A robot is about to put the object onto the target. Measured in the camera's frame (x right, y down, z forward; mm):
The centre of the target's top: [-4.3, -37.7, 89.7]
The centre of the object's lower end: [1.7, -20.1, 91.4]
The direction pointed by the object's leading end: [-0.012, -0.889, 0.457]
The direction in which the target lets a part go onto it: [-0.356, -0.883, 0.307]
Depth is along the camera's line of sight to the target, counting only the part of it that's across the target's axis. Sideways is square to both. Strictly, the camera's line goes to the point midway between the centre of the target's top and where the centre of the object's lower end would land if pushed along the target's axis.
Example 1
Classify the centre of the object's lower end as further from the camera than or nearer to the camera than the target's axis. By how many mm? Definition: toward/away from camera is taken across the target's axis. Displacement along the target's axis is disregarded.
Further, 7 mm

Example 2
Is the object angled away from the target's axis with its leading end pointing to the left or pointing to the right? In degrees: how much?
Right, 17°

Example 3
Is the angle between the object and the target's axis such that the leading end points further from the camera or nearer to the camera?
Further
